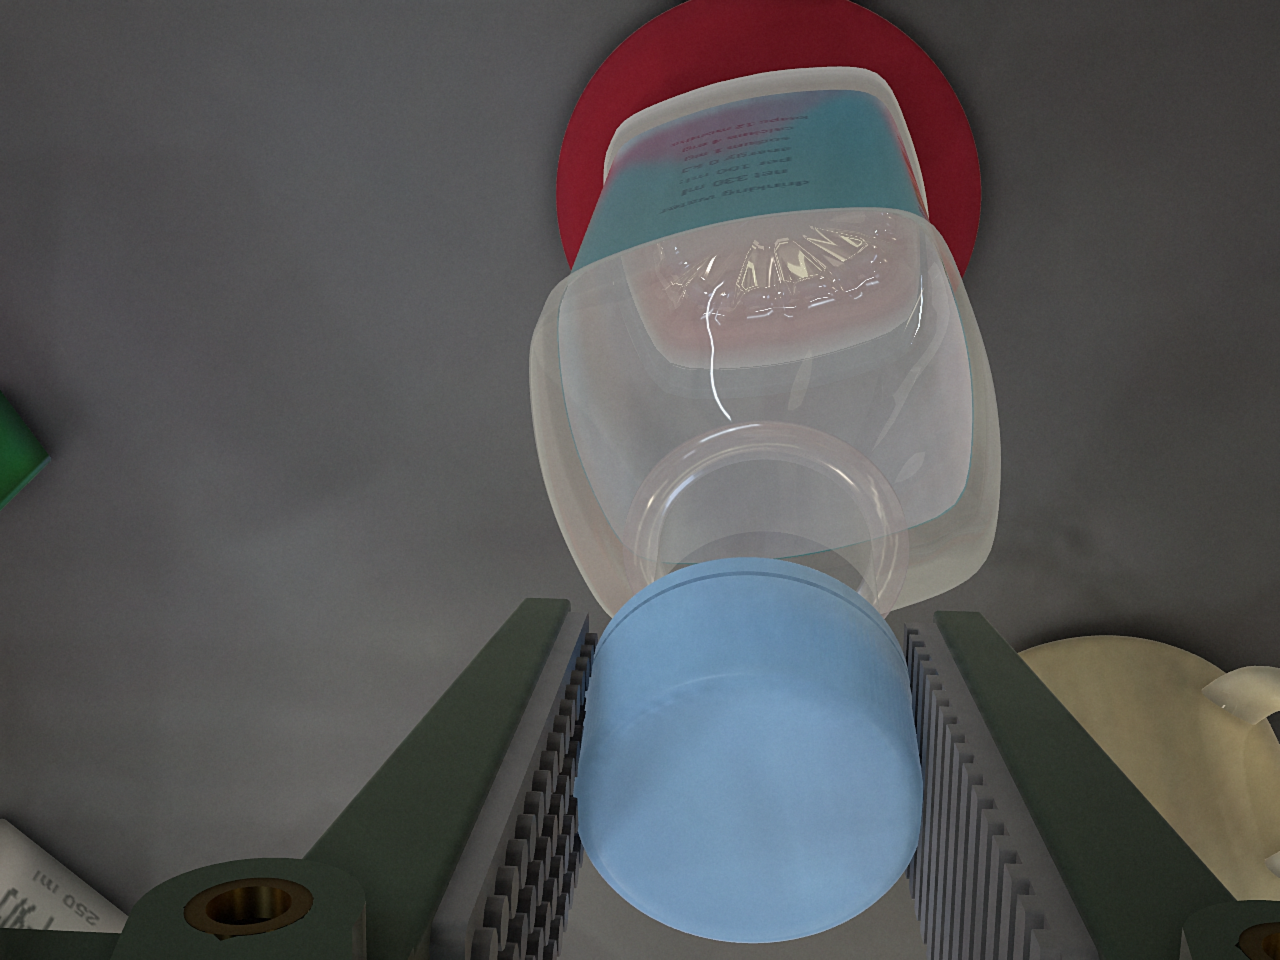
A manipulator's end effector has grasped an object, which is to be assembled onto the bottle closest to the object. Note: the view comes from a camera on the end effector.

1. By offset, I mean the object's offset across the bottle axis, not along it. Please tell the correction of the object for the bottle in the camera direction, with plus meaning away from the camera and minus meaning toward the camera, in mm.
+2 mm
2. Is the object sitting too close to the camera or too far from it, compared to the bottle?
Too close
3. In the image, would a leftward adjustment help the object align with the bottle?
No
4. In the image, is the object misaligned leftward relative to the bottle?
Yes
